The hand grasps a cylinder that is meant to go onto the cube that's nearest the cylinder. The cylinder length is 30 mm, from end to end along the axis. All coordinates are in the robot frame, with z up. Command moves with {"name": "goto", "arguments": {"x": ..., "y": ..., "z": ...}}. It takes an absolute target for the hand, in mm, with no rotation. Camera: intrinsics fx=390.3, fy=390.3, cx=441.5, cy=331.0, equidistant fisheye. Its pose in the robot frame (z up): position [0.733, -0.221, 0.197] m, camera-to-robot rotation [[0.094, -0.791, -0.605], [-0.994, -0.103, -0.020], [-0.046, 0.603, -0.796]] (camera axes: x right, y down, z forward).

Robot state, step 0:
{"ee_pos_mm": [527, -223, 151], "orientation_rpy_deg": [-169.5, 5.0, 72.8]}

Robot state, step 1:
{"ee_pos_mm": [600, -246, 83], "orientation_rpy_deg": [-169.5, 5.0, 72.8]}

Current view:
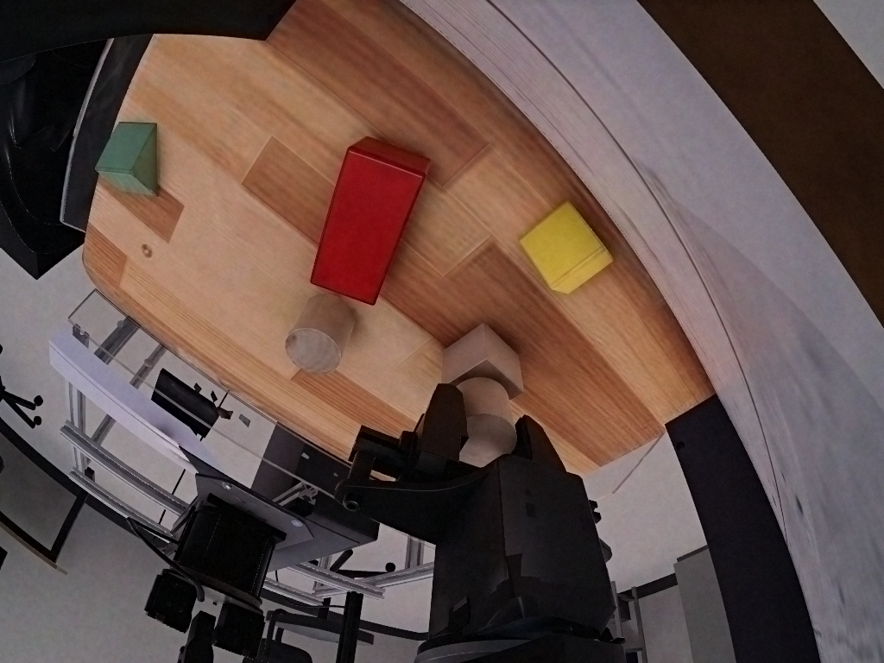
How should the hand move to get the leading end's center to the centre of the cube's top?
{"name": "goto", "arguments": {"x": 602, "y": -248, "z": 76}}
